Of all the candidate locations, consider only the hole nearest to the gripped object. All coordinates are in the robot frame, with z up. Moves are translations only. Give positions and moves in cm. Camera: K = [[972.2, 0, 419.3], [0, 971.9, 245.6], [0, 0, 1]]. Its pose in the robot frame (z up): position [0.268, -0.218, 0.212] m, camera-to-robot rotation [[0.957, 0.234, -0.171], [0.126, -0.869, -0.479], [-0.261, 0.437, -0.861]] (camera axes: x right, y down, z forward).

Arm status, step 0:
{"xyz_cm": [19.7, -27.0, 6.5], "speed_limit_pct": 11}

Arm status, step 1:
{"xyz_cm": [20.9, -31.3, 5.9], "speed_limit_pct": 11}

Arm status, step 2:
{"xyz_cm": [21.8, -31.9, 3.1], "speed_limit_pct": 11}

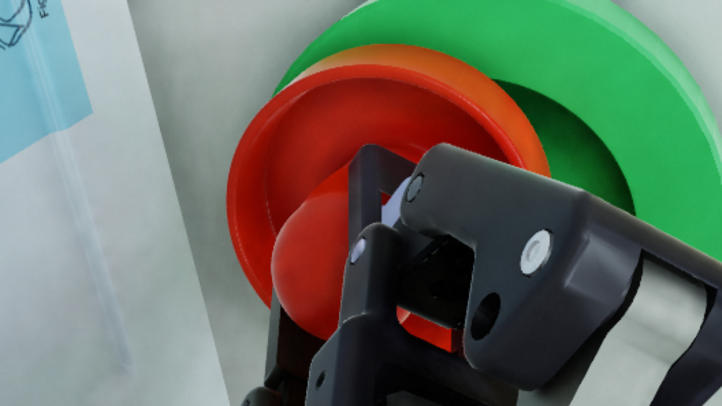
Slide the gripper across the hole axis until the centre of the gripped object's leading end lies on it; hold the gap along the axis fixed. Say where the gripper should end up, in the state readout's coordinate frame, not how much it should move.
[23.7, -32.5, 3.1]

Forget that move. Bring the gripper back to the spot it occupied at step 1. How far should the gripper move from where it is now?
[-0.9, 0.6, 2.8]
